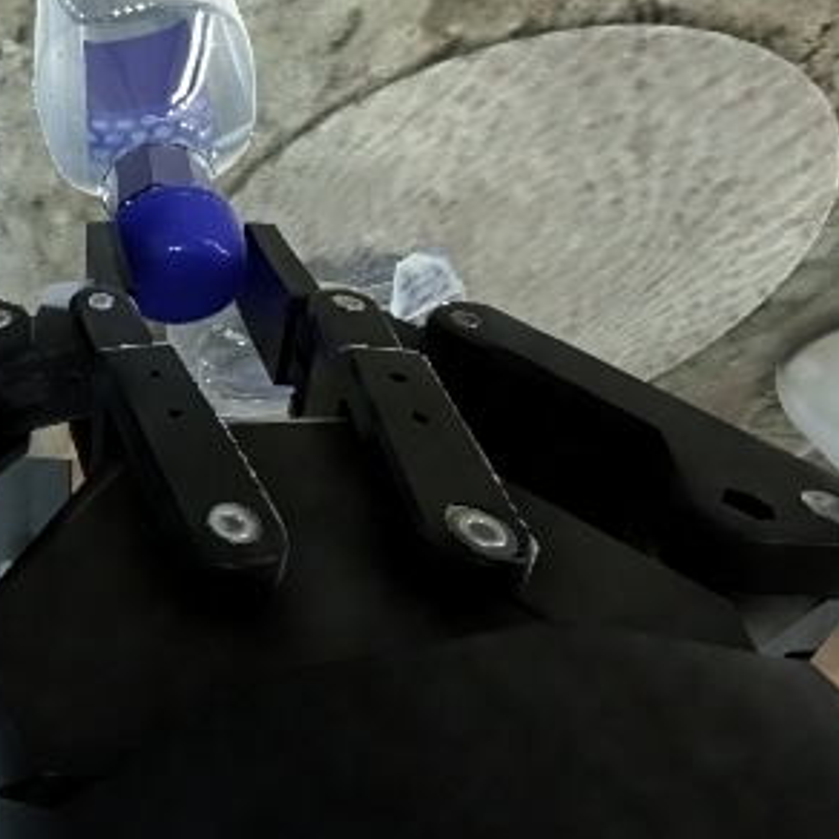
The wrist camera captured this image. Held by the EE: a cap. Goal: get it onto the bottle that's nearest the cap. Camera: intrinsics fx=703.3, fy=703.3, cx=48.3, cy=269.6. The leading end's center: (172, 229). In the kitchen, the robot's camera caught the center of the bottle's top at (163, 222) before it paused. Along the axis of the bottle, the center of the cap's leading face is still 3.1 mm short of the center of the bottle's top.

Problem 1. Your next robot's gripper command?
Move the cap 1.9 mm left. Then guide it straight on.

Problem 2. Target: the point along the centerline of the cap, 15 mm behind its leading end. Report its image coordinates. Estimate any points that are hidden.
(180, 273)

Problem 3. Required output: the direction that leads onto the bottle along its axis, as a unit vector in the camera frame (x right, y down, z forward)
[0.01, -0.72, 0.70]

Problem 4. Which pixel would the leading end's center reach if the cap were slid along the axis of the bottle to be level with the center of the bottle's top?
(171, 221)

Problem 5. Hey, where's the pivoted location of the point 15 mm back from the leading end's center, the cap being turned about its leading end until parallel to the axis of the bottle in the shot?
(179, 273)
